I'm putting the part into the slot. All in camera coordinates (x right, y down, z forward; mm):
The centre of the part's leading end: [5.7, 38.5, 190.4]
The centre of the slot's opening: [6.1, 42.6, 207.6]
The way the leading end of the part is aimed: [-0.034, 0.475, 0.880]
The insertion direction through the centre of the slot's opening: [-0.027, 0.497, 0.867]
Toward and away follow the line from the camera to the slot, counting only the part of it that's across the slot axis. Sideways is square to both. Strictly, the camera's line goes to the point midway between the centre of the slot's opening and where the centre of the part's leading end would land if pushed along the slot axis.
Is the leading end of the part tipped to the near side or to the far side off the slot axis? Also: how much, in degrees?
far side, 1°
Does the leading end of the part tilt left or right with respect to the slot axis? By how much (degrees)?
left, 1°
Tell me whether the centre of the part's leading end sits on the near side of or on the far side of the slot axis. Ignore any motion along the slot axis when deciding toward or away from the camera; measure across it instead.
near side
